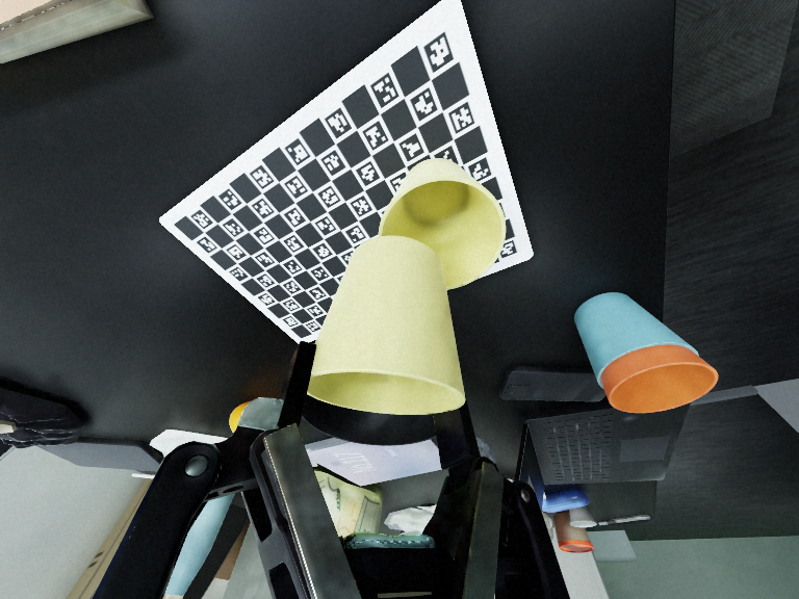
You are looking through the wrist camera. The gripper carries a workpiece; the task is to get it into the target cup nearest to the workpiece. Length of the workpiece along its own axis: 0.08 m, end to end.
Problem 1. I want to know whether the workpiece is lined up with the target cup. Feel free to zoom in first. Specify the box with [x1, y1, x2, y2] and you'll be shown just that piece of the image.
[220, 70, 620, 470]
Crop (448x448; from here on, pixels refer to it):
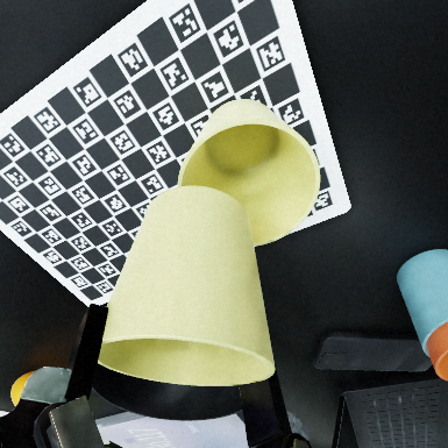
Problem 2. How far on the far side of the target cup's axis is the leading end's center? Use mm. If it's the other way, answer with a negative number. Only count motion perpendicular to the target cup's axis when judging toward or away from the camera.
12.9
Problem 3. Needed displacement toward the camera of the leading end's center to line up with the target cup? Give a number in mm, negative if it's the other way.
12.9
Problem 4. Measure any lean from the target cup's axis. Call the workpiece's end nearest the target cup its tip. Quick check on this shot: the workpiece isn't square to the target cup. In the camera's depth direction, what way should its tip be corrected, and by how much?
Away from the camera, 17°
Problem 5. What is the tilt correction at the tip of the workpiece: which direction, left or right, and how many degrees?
Left, 3°
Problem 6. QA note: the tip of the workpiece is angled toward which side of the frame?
Right
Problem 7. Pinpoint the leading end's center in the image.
(198, 221)
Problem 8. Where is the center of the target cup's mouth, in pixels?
(247, 192)
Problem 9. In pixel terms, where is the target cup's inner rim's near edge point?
(251, 123)
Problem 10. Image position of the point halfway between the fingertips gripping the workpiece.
(181, 323)
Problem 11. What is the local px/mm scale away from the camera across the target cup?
1.6
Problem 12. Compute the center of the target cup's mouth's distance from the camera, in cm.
17.8 cm
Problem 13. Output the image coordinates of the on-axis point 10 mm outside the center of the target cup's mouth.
(248, 201)
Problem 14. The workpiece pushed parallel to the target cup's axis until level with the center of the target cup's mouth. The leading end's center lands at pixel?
(199, 212)
